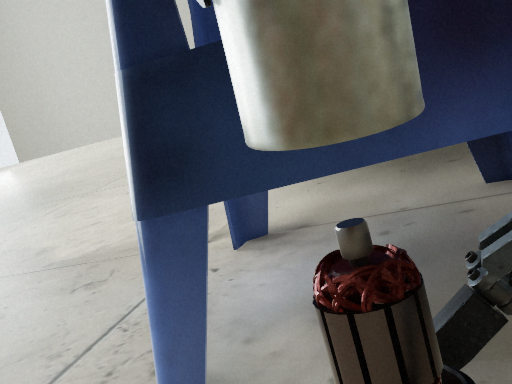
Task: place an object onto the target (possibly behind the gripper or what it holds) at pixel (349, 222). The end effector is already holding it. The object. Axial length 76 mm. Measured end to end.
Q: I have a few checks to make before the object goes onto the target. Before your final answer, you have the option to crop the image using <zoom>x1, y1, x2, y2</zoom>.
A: <zoom>200, 0, 480, 280</zoom>
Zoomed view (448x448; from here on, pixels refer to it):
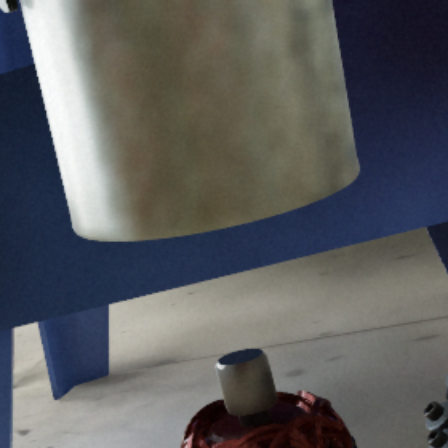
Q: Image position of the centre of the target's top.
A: (239, 356)
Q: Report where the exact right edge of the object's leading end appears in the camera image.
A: (357, 166)
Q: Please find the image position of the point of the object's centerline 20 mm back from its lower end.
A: (193, 101)
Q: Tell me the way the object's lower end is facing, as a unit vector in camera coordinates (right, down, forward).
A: [0.23, 0.93, 0.28]
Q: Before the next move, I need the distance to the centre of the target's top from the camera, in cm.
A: 21.2 cm
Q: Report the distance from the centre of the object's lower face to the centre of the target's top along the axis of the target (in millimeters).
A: 36
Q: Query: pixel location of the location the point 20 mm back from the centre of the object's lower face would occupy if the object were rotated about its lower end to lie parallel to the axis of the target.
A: (188, 102)
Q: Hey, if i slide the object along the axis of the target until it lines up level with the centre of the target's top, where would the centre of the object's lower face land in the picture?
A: (253, 359)
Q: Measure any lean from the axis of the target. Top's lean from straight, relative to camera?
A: 4° toward the camera.
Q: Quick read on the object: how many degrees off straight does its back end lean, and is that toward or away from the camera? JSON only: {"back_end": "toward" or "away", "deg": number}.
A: {"back_end": "toward", "deg": 4}
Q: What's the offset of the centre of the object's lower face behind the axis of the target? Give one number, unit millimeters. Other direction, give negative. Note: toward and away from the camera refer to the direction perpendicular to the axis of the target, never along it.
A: -4
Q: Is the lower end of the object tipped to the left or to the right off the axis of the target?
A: left
